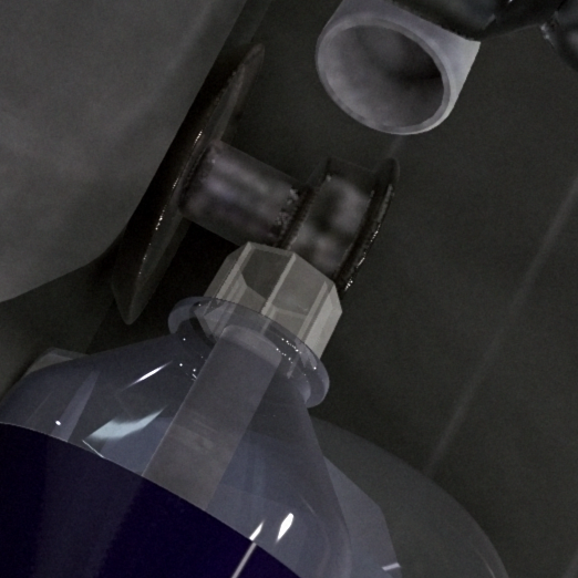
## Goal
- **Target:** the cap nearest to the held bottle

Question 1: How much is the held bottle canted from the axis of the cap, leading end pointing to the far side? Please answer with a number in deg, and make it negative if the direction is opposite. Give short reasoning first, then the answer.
Leading end at x=284, y=283
30 mm back along its center line: x=184, y=467
If it were straight, that would be at x=182, y=467
The difference has a component of 0.4 px to the near side
At about 1.96 px/mm, that's 0.4 / 1.96 = 0.2 mm
Its back end leans asin(0.2 / 30) = 0° that way
Final answer: 0
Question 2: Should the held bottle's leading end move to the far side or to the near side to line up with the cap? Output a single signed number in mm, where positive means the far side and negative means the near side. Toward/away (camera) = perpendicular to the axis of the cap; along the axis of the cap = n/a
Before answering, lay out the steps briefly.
Leading end at x=284, y=283, cap at x=382, y=78
Gap along the axis ≈ 34.5 mm
Pushed straight in, it lands at x=372, y=124
Its miss has a component of 45.1 px to the far side
Scale that way ≈ 4.27 px/mm
Offset = 45.1 / 4.27 = 10.6 mm
Final answer: -10.6
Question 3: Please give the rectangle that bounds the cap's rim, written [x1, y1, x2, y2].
[323, 25, 443, 126]
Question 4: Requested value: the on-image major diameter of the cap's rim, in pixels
127
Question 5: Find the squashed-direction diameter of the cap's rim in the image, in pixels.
91
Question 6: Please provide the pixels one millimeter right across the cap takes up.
6.4
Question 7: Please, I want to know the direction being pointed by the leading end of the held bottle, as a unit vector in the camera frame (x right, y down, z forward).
[0.42, -0.75, 0.51]
